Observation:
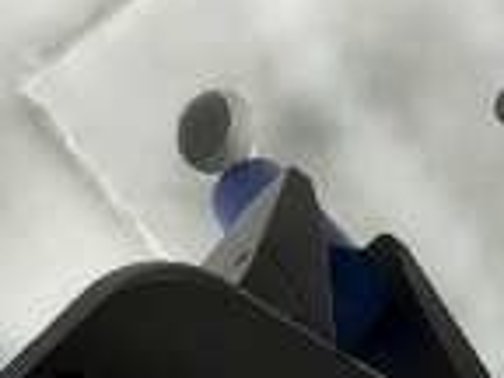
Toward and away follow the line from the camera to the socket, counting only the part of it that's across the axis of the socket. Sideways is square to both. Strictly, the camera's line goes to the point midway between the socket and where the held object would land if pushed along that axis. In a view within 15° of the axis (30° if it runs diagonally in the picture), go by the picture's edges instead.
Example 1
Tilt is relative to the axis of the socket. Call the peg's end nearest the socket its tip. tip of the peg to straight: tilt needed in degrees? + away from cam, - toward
-9°

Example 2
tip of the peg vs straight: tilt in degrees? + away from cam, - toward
+9°

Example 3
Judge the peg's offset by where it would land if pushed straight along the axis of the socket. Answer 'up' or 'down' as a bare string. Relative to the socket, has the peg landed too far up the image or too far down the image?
down

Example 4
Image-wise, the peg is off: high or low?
Low

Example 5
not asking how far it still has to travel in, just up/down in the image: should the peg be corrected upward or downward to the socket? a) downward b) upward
b
